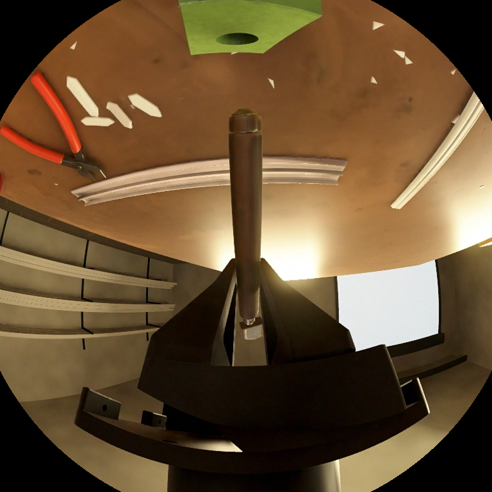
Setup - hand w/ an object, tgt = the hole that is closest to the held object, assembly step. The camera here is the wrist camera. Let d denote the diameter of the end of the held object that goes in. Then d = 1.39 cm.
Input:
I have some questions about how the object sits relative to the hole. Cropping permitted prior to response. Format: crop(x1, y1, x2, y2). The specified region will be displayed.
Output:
crop(100, 0, 370, 270)
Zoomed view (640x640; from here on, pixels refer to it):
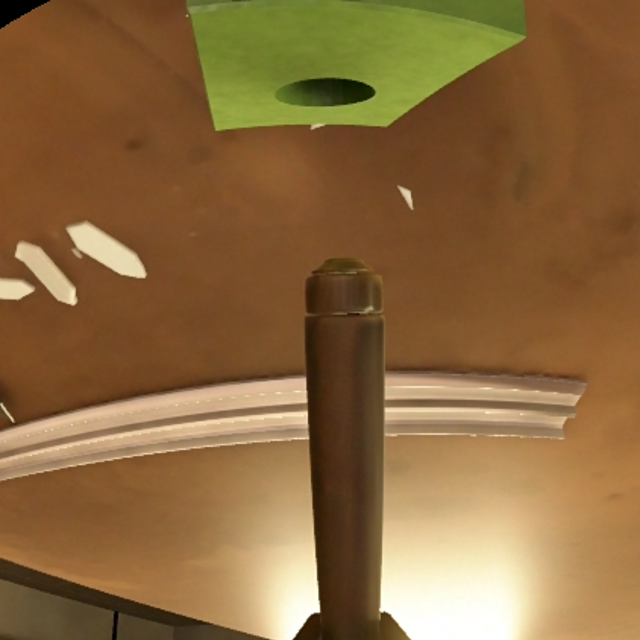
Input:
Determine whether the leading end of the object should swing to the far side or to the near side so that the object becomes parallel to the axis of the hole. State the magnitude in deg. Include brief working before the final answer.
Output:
Leading end at (342, 258)
50 mm back along its center line: (348, 514)
If it were straight, that would be at (348, 500)
The difference has a component of 14.3 px to the near side
At about 2.55 px/mm, that's 14.3 / 2.55 = 5.6 mm
Its tail end leans asin(5.6 / 50) = 6° that way, so its leading end points to the far side
Final answer: Near side, 6°
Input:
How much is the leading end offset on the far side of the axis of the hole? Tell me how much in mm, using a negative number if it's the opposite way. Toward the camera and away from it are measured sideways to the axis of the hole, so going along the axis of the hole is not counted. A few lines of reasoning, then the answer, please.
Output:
Leading end at (342, 258), hole at (325, 93)
Gap along the axis ≈ 30.4 mm
Pushed straight in, it lands at (339, 99)
Its miss has a component of 6.6 px to the far side
Scale that way ≈ 1.76 px/mm
Offset = 6.6 / 1.76 = 3.8 mm
Final answer: 3.8
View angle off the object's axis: 85°
